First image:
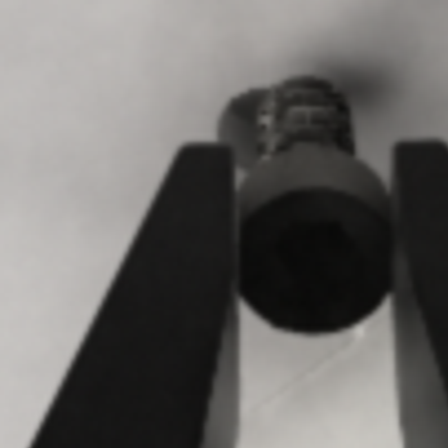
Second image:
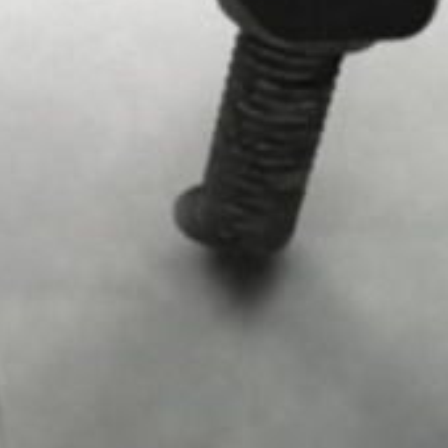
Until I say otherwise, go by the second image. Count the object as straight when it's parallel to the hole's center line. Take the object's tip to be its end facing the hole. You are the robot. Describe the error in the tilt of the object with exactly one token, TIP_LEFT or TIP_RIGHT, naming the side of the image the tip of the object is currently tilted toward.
TIP_LEFT

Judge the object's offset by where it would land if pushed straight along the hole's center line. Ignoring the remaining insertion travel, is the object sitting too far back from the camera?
No.

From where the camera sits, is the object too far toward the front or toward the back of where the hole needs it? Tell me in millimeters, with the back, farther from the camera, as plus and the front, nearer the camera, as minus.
-3.5 mm

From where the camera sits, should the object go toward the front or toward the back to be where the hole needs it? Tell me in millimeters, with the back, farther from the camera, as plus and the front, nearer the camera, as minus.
+3.5 mm

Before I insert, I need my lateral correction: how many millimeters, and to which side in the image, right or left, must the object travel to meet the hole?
1.7 mm, left

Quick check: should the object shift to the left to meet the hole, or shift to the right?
It should shift to the left.
